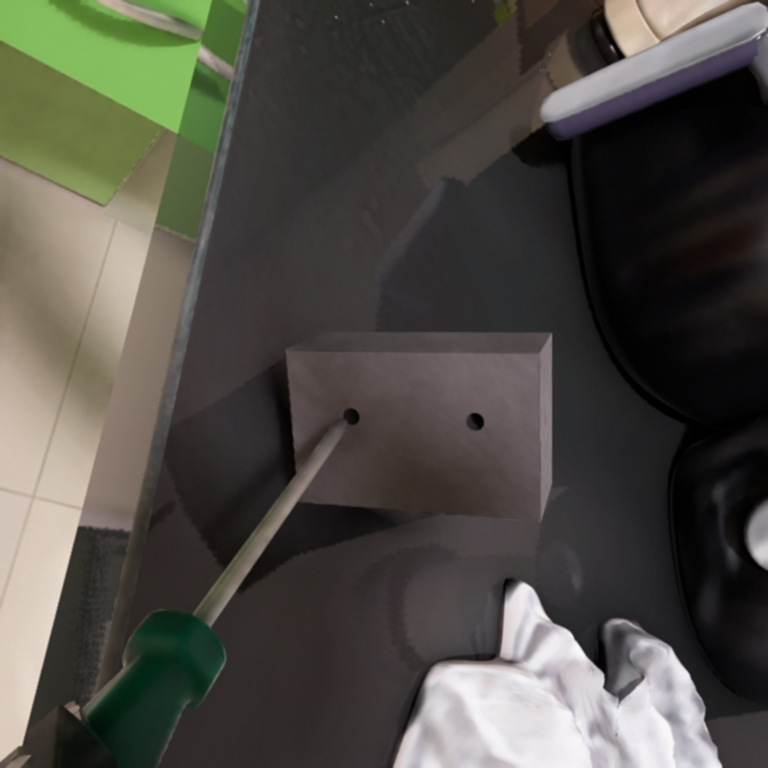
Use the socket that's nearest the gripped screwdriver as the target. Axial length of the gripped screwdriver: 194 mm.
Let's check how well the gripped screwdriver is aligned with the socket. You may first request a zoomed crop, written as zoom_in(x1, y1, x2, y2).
zoom_in(290, 390, 390, 490)
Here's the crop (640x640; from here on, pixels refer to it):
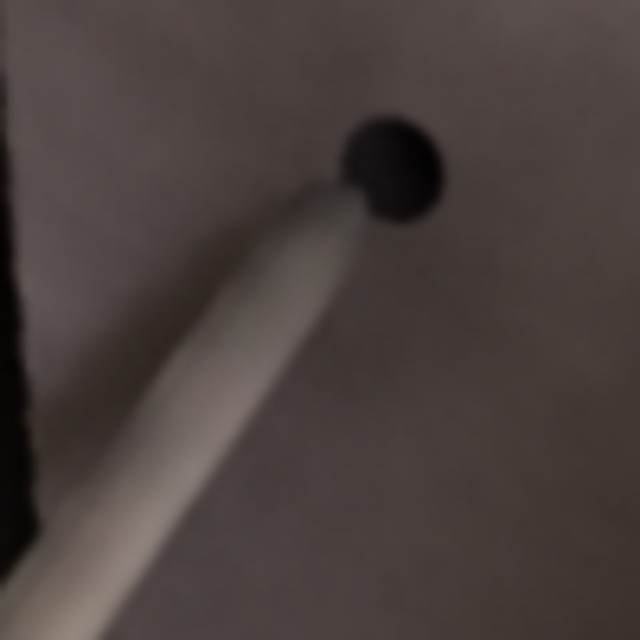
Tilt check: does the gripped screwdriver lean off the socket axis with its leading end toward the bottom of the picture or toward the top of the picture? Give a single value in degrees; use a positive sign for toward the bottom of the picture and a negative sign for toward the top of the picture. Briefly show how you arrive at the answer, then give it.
Leading end at (341, 206)
30 mm back along its center line: (125, 513)
If it were straight, that would be at (89, 403)
The difference has a component of 109.6 px toward the bottom of the picture
At about 21.54 px/mm, that's 109.6 / 21.54 = 5.1 mm
Its back end leans asin(5.1 / 30) = 10° that way, so its leading end points toward the top of the picture
=> -10
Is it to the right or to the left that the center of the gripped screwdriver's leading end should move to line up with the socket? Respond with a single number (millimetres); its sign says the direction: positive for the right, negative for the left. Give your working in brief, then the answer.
Leading end at (341, 206), socket at (393, 170)
Gap along the axis ≈ 6.8 mm
Pushed straight in, it lands at (390, 167)
Its miss has a component of 2.7 px to the left
Scale that way ≈ 18.51 px/mm
Offset = 2.7 / 18.51 = 0.1 mm
=> 0.1
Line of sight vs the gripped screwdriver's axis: 33°
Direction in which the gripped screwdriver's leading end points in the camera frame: [0.27, -0.40, 0.88]
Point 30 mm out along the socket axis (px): (155, 357)
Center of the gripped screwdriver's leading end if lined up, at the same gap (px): (344, 208)
